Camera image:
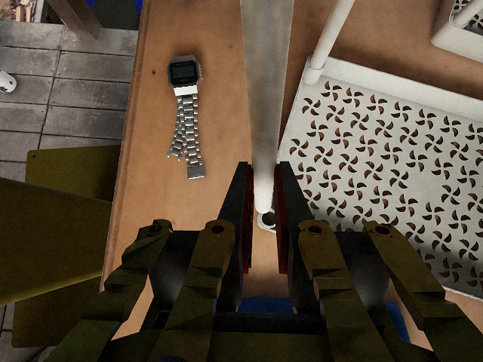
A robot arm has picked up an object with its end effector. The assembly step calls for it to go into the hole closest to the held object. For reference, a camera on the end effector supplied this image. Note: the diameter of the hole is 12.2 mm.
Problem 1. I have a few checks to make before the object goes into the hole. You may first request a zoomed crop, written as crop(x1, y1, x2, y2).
crop(220, 170, 320, 270)
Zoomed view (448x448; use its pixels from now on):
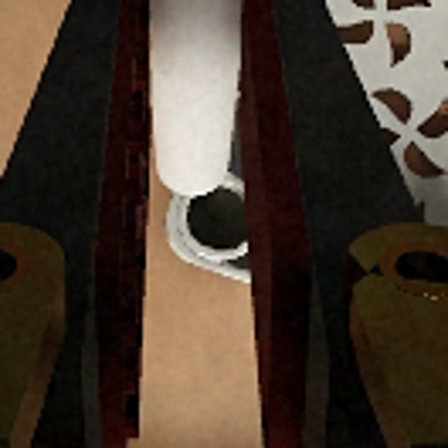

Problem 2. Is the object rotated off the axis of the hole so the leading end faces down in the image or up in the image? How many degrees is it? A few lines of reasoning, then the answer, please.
Leading end at (192, 161)
50 mm back along its center line: (194, 49)
If it were straight, that would be at (221, 126)
The difference has a component of 78.4 px up in the image
At about 7.58 px/mm, that's 78.4 / 7.58 = 10.3 mm
Its back end leans asin(10.3 / 50) = 12° that way, so its leading end points down in the image
Answer: Down, 12°

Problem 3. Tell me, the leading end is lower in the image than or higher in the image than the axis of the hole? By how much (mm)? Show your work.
Leading end at (192, 161), hole at (220, 215)
Gap along the axis ≈ 20.8 mm
Pushed straight in, it lands at (183, 171)
Its miss has a component of 44.2 px up in the image
Scale that way ≈ 5.42 px/mm
Offset = 44.2 / 5.42 = 8.2 mm
Answer: Higher, 8.2 mm

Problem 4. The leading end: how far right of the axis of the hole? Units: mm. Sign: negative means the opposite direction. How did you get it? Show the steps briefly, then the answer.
Leading end at (192, 161), hole at (220, 215)
Gap along the axis ≈ 20.8 mm
Pushed straight in, it lands at (183, 171)
Its miss has a component of 36.1 px left
Scale that way ≈ 5.44 px/mm
Offset = 36.1 / 5.44 = 6.6 mm
Answer: -6.6

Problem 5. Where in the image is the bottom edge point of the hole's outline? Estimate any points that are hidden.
(221, 250)

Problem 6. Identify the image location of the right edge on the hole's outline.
(254, 215)

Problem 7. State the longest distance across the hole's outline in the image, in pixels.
68 px

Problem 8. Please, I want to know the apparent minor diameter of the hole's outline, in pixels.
66 px

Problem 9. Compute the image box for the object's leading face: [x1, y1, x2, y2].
[155, 127, 228, 196]

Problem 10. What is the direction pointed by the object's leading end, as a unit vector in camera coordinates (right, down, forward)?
[0.07, 0.38, 0.92]

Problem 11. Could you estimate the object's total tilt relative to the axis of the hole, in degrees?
13°
